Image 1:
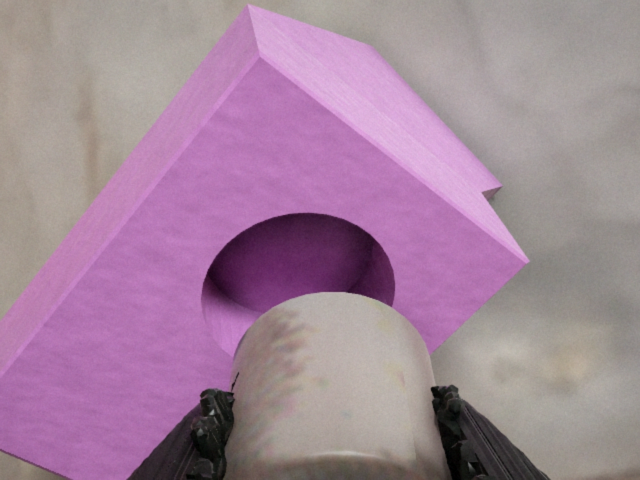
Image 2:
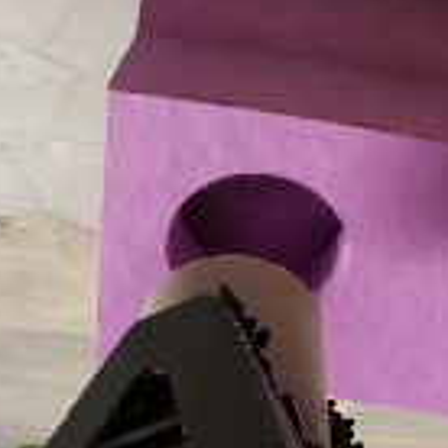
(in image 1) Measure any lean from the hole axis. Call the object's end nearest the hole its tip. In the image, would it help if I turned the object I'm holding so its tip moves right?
No
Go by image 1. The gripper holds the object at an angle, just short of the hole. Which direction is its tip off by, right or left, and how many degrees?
Right, 7 degrees
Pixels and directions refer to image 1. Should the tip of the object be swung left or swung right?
It should be swung left.
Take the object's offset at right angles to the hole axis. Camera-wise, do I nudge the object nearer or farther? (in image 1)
farther
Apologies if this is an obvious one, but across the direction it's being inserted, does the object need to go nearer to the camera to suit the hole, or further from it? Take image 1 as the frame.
further
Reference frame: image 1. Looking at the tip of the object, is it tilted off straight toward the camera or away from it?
Away
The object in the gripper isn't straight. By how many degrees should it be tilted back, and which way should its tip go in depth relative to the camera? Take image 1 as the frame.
2°, tip toward the camera
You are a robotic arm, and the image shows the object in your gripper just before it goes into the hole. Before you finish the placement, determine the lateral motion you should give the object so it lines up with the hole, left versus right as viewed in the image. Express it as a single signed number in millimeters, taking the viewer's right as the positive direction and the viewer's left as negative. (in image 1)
-2.3 mm
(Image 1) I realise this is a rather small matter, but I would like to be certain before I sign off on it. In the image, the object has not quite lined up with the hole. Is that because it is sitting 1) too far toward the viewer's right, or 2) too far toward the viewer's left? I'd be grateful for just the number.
1
